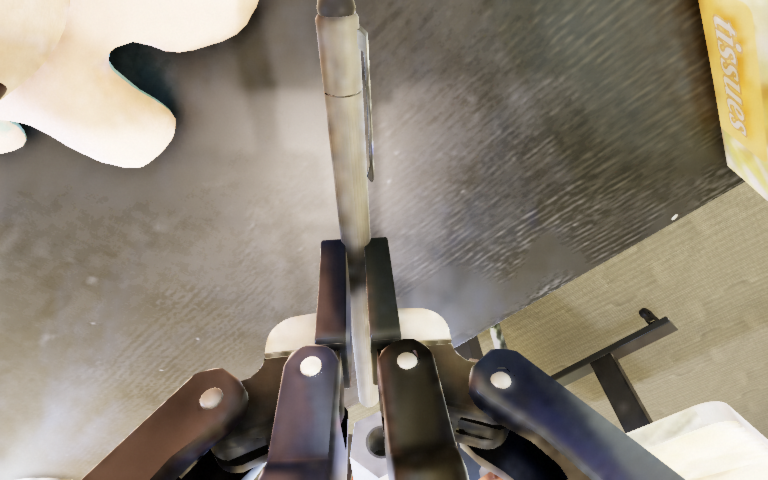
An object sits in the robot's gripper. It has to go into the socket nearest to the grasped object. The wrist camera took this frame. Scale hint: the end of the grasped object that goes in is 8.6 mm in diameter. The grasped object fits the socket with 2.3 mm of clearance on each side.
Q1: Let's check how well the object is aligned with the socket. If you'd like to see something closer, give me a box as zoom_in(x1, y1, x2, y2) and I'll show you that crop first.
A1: zoom_in(280, 330, 430, 480)
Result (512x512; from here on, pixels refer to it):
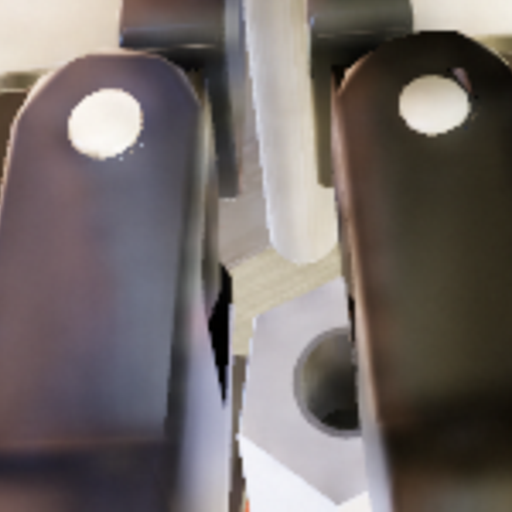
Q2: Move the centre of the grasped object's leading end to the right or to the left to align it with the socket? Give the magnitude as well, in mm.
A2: right, 4 mm
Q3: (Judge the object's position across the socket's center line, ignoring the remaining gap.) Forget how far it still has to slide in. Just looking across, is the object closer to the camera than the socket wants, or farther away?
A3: farther away
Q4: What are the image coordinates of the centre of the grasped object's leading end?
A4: (304, 234)
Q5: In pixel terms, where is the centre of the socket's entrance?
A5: (347, 380)
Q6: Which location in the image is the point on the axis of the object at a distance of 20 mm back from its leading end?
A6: (297, 147)
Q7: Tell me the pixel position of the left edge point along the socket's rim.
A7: (300, 384)
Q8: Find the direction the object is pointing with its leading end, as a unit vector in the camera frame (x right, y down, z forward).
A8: [0.02, 0.75, 0.66]
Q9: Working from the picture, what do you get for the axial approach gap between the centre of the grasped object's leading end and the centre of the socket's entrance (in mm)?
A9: 31 mm
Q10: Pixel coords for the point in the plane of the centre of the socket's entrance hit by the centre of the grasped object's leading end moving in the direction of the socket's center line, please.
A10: (313, 346)
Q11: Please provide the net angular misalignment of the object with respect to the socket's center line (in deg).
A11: 0.2 degrees
